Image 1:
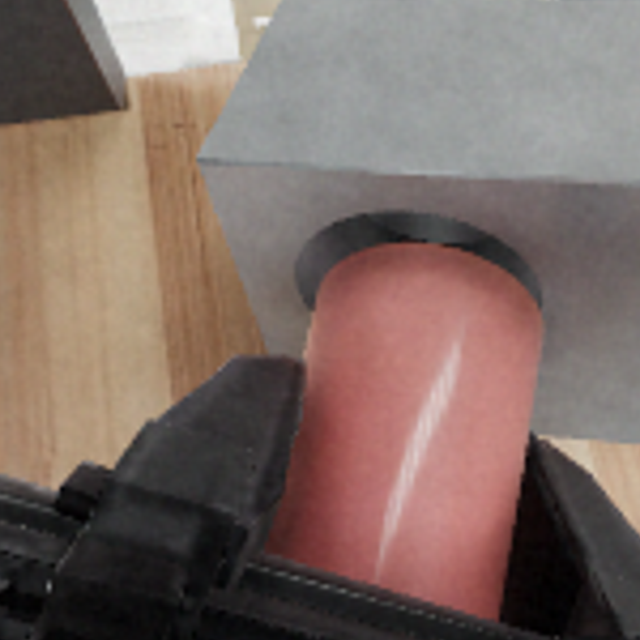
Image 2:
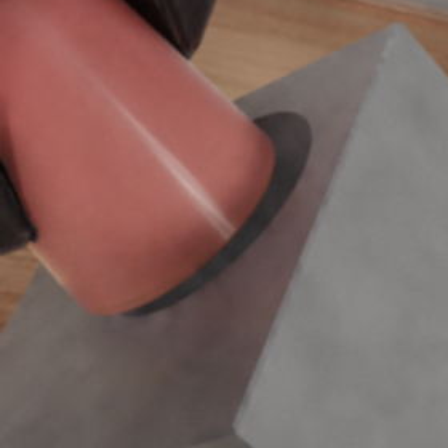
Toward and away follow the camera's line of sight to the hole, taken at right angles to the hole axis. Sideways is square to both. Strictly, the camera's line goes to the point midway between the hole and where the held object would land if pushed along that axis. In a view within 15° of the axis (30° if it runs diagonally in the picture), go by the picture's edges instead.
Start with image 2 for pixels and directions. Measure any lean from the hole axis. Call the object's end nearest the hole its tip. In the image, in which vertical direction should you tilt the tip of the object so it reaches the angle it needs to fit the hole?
Up
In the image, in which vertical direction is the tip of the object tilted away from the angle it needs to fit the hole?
Down
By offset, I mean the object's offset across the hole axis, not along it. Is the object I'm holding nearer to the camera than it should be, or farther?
It's farther than it should be.
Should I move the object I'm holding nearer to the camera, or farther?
I should move it nearer.
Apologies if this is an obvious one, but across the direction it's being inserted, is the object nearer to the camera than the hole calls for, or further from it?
further
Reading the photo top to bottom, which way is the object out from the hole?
Toward the bottom
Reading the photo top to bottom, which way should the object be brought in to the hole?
Toward the top
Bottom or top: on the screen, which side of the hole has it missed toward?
bottom
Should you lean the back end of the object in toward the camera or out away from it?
away
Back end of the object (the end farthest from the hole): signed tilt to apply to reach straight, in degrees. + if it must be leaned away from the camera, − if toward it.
2°
